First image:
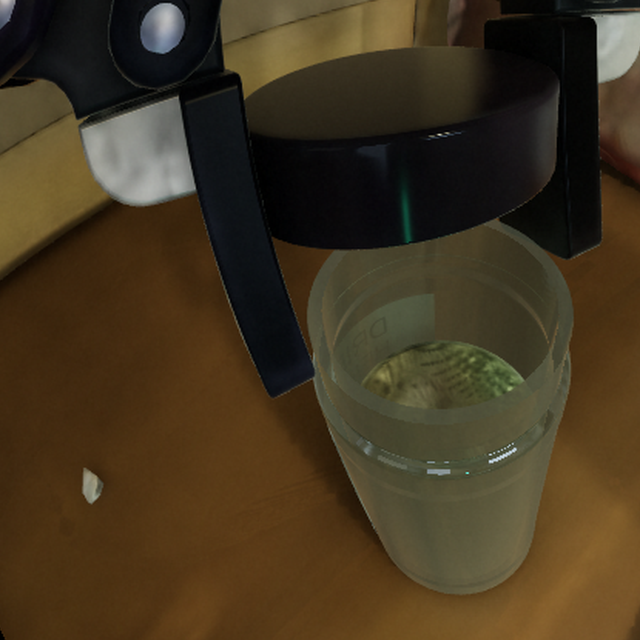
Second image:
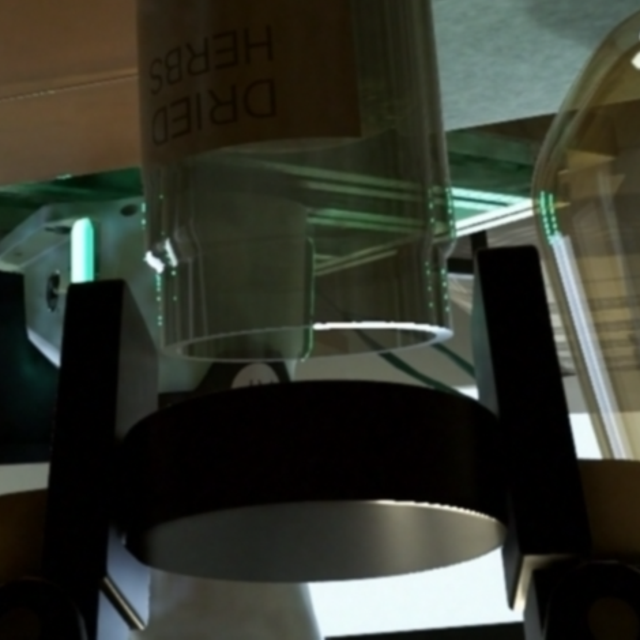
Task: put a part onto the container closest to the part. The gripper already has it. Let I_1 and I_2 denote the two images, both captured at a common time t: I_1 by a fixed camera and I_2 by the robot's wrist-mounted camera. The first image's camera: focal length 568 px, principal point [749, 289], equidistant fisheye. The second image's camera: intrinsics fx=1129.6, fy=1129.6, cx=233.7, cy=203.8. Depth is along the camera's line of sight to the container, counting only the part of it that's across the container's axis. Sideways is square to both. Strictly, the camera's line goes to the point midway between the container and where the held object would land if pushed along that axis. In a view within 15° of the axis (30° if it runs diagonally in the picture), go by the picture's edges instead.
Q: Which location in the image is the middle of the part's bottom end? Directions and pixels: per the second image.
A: [311, 442]

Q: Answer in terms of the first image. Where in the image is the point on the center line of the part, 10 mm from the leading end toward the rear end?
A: [395, 95]

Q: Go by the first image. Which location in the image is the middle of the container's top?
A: [440, 300]

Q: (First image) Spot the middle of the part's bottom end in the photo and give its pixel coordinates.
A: [399, 166]

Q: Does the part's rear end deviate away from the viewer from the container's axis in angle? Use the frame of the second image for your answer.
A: no

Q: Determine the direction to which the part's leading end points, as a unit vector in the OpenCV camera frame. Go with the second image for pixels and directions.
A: [-0.02, -0.88, 0.48]

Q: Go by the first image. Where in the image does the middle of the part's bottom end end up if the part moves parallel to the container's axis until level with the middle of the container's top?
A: [400, 237]

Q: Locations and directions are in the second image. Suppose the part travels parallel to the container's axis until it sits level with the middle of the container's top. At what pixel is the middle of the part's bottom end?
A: [303, 331]

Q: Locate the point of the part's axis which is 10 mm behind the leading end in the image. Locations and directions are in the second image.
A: [315, 529]

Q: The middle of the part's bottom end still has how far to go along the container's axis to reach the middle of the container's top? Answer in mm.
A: 13.1 mm

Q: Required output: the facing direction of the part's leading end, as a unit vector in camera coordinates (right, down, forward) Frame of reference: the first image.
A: [-0.19, 0.82, 0.55]

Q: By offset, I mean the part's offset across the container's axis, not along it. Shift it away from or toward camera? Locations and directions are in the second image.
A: Away

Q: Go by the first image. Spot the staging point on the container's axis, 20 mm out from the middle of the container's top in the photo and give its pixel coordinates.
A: [443, 184]

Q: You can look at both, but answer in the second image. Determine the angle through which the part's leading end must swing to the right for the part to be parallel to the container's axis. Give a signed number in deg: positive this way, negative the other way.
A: -1

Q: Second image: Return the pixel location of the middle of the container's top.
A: [306, 344]

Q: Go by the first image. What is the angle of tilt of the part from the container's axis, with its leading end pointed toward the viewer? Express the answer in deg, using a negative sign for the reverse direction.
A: 14

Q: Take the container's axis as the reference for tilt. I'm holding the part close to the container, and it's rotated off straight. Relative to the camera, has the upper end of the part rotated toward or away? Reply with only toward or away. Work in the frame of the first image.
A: away
